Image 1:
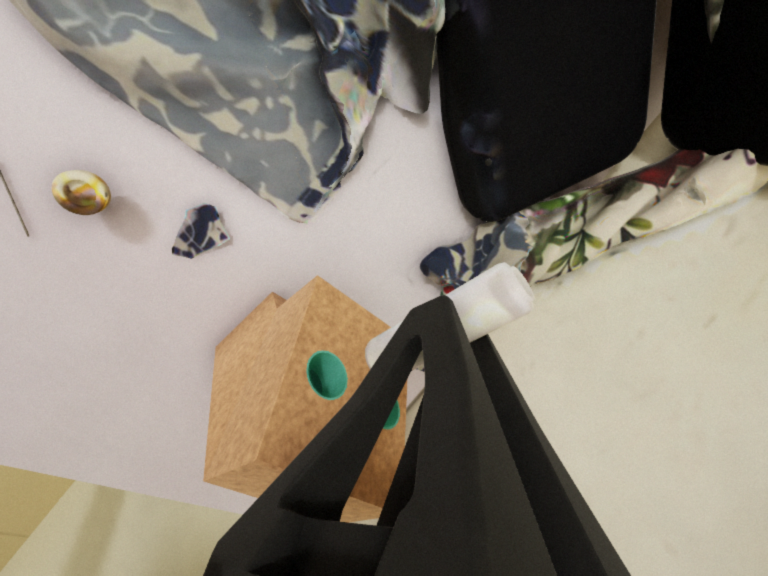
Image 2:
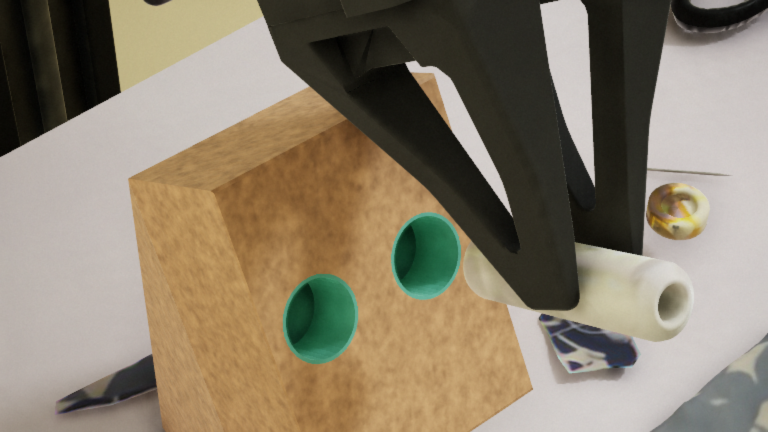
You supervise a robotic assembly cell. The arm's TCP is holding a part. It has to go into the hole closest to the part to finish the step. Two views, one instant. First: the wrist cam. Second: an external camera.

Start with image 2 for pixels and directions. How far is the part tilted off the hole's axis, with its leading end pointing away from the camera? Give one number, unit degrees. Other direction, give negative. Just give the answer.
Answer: -0.7
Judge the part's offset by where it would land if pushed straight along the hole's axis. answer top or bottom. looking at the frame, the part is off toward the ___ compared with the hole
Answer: top
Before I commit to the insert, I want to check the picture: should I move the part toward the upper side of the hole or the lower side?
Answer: Move it toward the lower side in the picture.
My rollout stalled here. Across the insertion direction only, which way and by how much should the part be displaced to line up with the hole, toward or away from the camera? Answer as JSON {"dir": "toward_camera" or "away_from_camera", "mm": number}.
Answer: {"dir": "away_from_camera", "mm": 4.4}
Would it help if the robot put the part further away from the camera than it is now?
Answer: Yes
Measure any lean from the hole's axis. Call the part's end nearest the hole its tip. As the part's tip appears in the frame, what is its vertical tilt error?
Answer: Tip tilted up
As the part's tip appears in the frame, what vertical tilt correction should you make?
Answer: Tip tilted down
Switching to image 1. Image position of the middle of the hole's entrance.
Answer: [327, 374]
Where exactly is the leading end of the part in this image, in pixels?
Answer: [377, 361]
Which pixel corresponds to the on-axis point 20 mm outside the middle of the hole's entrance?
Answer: [360, 357]
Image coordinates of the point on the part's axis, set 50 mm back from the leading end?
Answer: [497, 296]
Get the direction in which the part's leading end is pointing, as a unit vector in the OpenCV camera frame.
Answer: [-0.71, 0.49, 0.51]
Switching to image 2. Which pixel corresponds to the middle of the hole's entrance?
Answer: [426, 256]
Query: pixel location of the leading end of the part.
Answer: [485, 261]
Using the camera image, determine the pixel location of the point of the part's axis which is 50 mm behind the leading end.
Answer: [643, 297]
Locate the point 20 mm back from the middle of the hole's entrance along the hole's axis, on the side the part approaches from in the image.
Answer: [480, 265]
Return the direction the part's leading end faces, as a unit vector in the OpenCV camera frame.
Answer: [-0.59, -0.13, 0.80]
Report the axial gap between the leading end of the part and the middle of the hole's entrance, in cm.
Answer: 2.68 cm
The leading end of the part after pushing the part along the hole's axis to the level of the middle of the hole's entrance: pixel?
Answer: [412, 248]
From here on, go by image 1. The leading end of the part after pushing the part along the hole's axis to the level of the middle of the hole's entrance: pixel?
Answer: [332, 385]
